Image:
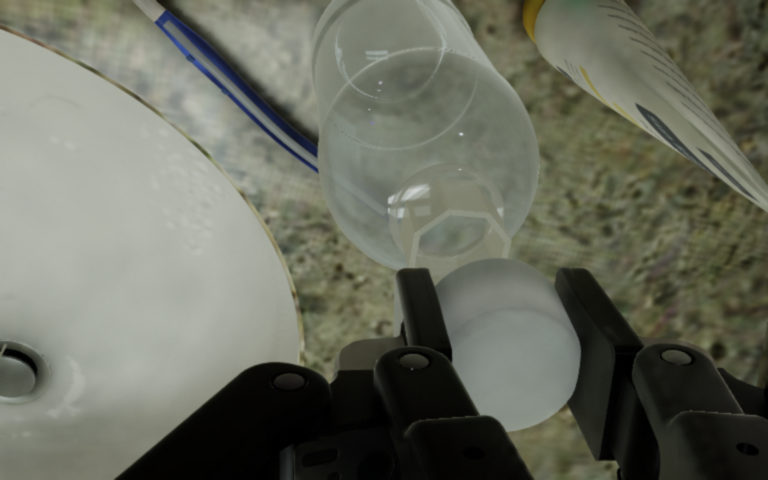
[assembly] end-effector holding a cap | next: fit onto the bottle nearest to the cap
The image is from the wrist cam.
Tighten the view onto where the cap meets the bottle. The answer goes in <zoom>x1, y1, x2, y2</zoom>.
<zoom>330, 150, 600, 420</zoom>
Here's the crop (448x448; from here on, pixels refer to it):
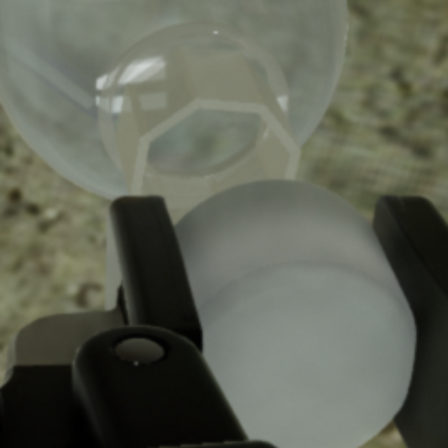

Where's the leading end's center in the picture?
(266, 283)

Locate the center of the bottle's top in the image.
(215, 174)

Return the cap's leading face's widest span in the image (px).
238

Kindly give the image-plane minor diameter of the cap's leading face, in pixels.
199

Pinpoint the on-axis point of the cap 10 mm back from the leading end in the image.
(281, 328)

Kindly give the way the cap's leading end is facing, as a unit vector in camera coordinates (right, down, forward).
[-0.06, -0.43, 0.90]

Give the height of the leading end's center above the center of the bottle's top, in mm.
20.6

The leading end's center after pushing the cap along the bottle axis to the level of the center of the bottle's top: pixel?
(236, 196)

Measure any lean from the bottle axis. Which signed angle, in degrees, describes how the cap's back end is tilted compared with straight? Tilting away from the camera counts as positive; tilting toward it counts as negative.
-4°

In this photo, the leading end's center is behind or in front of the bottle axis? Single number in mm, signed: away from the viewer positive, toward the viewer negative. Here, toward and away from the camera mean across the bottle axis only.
4.4

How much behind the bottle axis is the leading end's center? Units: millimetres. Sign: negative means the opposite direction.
4.4
